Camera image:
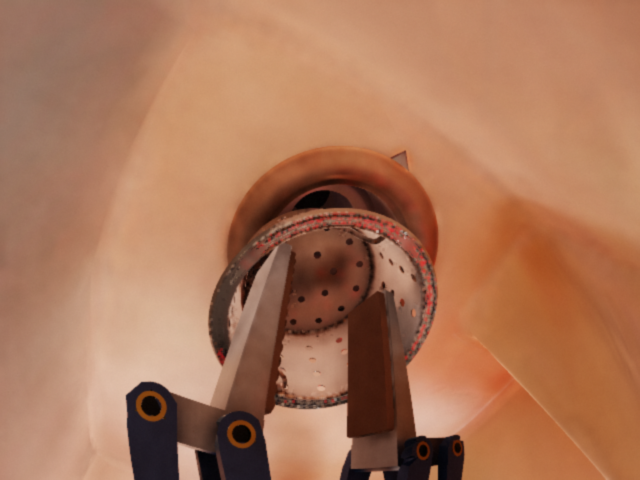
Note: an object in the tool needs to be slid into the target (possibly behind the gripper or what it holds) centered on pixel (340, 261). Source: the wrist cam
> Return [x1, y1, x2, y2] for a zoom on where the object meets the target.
[100, 0, 490, 390]
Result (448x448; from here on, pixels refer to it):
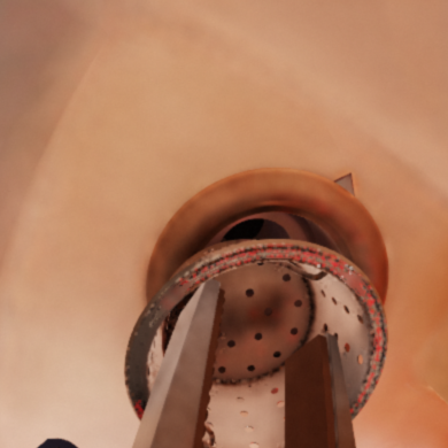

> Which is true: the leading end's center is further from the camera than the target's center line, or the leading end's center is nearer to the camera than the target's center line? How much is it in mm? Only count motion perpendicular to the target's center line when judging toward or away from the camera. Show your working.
Leading end at [240, 318], target at [275, 300]
Gap along the axis ≈ 15.2 mm
Pushed straight in, it lands at [236, 301]
Its miss has a component of 10.4 px nearer to the camera
Scale that way ≈ 2.04 px/mm
Offset = 10.4 / 2.04 = 5.1 mm
Answer: 5.1 mm nearer

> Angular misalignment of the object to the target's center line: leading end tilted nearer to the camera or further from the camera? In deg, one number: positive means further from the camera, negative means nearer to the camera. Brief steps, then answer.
If it were straight, the object would be seen about 29° from end-on
It's seen about 27° from end-on
Its tail end leans 29 - 27 = 2° nearer to the camera, so its leading end points further from the camera
Answer: 2

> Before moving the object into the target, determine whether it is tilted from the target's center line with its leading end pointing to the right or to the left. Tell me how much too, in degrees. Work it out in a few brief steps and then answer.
Leading end at [240, 318]
30 mm back along its center line: [258, 358]
If it were straight, that would be at [248, 364]
The difference has a component of 11.4 px to the right
At about 3.2 px/mm, that's 11.4 / 3.2 = 3.6 mm
Its tail end leans asin(3.6 / 30) = 7° that way, so its leading end points to the left
Answer: 7 deg left

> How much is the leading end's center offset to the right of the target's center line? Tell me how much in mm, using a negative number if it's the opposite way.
-16.4

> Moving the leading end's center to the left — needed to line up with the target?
No
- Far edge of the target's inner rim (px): [296, 375]
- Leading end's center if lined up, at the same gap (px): [282, 316]
